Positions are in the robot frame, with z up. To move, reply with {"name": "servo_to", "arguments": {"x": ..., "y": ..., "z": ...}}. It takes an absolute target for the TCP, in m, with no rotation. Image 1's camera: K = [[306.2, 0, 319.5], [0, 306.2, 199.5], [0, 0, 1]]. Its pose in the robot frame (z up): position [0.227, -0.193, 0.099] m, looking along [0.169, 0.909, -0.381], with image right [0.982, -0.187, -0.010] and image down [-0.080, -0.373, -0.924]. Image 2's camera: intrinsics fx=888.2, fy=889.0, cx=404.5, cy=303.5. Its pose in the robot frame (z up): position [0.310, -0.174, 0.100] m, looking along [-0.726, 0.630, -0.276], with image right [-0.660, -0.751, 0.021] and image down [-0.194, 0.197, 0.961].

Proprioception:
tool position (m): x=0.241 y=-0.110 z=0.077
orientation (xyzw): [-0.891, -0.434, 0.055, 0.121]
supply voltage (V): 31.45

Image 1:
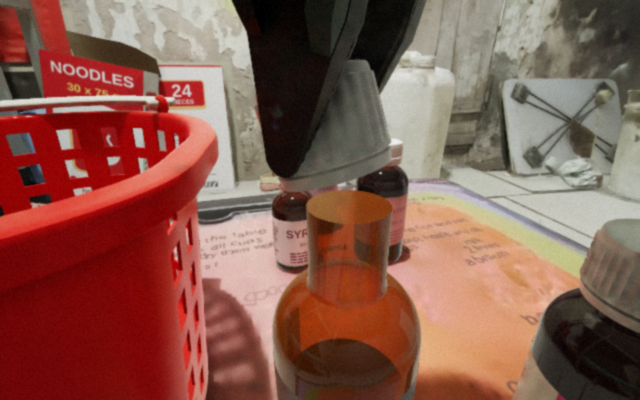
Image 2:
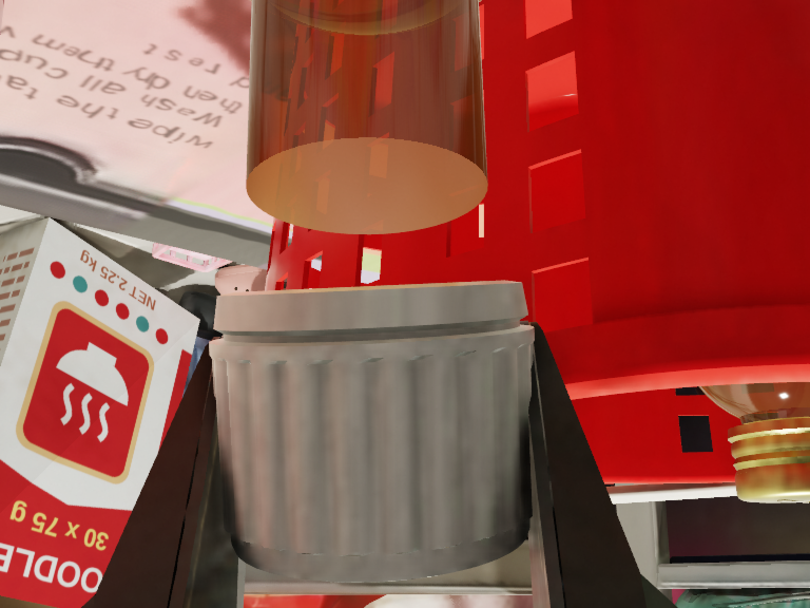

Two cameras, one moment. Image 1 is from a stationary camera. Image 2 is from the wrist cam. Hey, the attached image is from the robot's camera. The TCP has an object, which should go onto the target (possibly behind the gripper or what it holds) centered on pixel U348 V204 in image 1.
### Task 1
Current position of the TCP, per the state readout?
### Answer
x=0.241 y=-0.110 z=0.077
